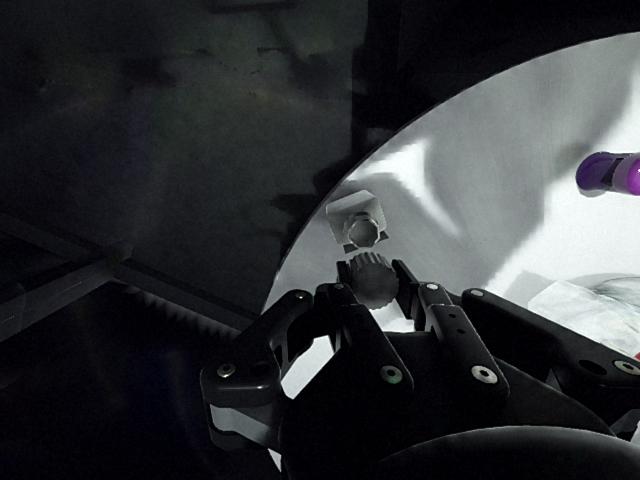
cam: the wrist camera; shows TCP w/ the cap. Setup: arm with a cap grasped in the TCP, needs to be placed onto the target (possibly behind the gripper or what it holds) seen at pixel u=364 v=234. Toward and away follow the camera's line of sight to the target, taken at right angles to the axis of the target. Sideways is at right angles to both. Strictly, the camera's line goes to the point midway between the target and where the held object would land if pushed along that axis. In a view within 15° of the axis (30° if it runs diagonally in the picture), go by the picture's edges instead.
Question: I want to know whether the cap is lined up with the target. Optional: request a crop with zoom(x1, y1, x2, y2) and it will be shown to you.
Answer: zoom(300, 170, 440, 310)
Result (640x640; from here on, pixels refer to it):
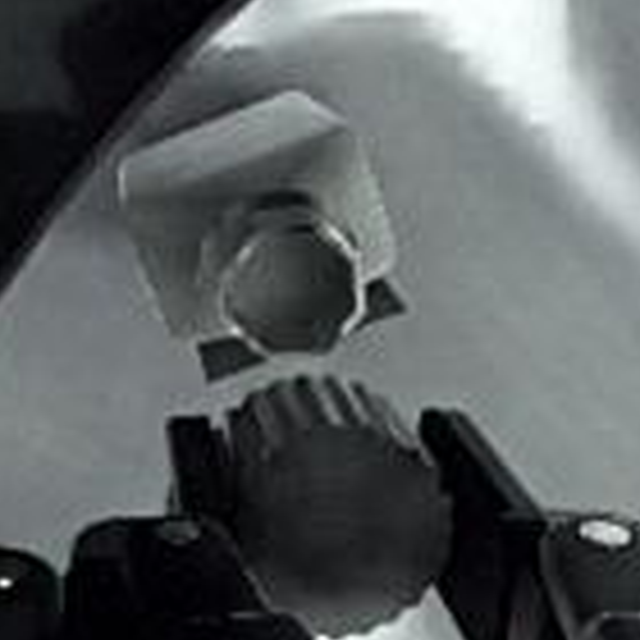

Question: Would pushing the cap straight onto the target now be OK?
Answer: No. Shift the cap 10.6 mm to the right and 9.9 mm toward the viewer. Then slide it straight on.
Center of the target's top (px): (293, 295)
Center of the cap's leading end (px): (308, 477)
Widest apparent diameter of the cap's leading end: 226 px
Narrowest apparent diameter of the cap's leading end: 202 px
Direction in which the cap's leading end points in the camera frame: [-0.01, -0.30, 0.95]
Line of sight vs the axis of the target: 19 degrees
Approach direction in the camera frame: [0.01, -0.30, 0.95]
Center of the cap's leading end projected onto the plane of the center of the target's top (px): (263, 364)
